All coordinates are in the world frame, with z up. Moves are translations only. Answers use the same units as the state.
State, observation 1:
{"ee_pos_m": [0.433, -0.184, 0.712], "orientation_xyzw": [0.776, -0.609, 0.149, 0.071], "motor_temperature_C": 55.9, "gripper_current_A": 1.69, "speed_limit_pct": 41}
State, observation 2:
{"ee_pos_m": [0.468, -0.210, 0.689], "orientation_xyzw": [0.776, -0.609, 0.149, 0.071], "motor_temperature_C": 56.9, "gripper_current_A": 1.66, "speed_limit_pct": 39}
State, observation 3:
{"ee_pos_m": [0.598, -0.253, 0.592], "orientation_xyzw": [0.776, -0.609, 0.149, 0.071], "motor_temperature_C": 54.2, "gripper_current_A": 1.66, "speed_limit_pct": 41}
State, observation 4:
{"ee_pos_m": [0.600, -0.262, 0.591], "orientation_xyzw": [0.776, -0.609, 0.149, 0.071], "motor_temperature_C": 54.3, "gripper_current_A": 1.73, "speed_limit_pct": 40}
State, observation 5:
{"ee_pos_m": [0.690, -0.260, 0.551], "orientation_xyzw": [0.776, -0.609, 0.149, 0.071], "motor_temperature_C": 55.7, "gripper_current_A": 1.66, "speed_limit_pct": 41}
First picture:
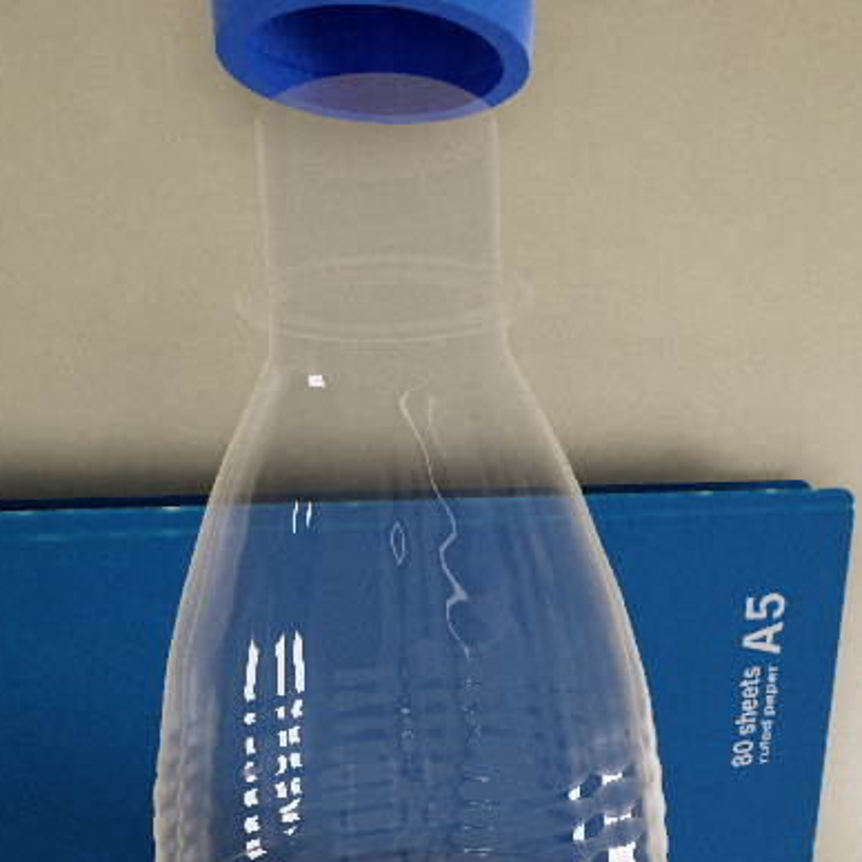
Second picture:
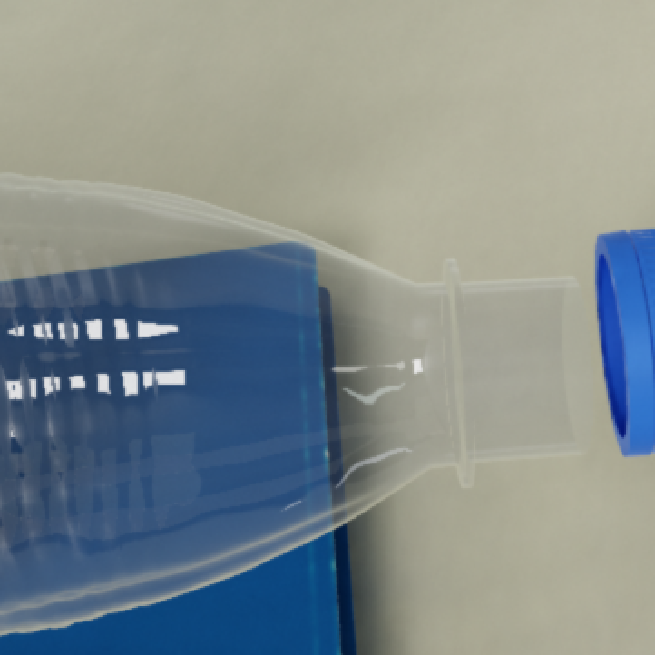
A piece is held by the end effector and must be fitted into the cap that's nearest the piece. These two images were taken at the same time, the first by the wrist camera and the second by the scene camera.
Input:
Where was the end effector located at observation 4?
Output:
[0.600, -0.262, 0.591]

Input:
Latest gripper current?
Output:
1.66 A
